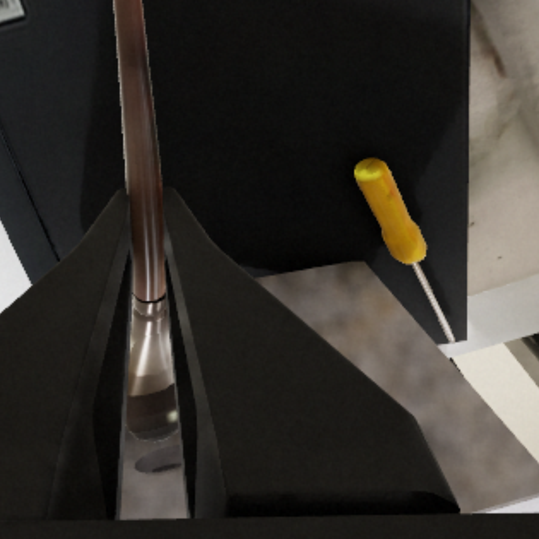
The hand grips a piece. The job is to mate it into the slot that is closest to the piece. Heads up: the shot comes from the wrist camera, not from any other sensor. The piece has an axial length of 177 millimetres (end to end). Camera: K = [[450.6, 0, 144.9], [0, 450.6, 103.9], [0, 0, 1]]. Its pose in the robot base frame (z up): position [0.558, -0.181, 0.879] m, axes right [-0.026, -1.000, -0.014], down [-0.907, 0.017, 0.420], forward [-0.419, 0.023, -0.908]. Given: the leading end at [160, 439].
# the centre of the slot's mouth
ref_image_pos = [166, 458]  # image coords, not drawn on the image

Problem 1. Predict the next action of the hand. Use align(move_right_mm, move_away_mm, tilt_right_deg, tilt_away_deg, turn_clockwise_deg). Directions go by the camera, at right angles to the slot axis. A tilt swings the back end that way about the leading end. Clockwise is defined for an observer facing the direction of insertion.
align(2.0, -3.5, 2, 1, 0)
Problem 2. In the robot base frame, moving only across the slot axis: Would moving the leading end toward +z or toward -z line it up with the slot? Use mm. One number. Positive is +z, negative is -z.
+3.5
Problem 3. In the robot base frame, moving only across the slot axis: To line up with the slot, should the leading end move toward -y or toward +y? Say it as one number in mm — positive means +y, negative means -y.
-1.9
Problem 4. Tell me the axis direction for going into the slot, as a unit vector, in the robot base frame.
[-1.00, 0.00, 0.00]
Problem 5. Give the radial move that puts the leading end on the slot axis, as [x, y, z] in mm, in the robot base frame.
[0.0, -1.9, 3.5]
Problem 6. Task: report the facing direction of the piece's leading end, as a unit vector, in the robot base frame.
[-1.00, -0.03, -0.01]
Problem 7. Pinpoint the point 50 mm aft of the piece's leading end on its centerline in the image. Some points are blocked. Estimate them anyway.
[153, 338]
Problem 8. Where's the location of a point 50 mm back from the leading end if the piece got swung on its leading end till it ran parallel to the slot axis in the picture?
[158, 336]
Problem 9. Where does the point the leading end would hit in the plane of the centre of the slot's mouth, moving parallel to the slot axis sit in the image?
[160, 446]
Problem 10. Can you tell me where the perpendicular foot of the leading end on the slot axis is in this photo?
[166, 450]
